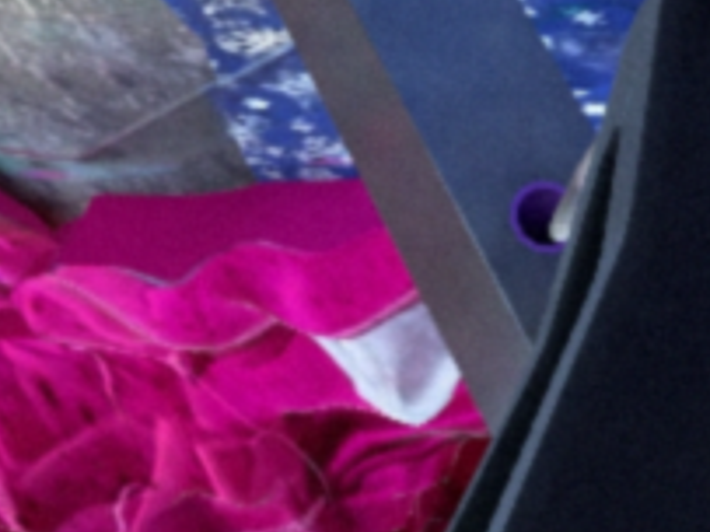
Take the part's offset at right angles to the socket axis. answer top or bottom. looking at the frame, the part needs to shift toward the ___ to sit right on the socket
top

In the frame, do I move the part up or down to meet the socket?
up

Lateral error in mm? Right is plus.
-2 mm

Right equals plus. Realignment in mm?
2 mm

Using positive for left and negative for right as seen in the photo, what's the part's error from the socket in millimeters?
+2 mm
